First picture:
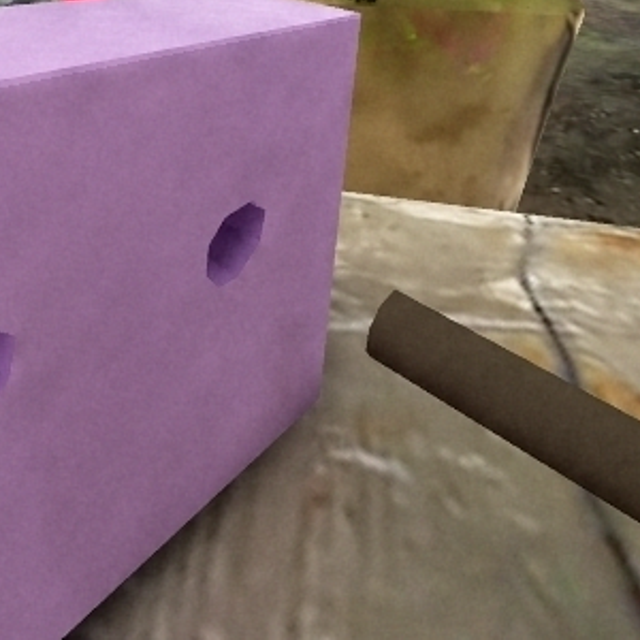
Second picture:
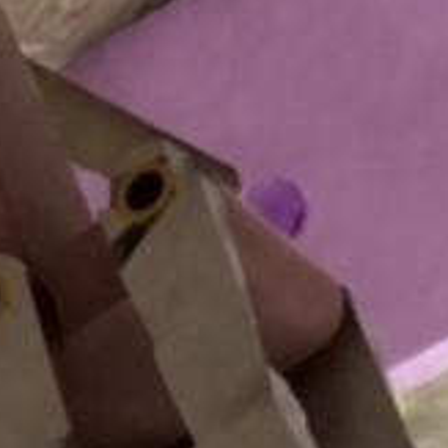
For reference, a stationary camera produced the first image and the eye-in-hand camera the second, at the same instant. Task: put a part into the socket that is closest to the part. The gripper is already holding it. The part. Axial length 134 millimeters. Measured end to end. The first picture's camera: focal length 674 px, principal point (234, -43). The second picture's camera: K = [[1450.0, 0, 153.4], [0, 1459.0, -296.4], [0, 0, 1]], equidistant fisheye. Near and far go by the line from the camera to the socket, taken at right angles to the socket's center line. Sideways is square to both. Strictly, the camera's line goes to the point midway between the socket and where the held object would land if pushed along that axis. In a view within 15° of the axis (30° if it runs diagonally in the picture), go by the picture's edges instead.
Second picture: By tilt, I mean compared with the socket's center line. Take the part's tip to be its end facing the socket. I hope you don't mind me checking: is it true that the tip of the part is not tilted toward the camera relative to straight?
No
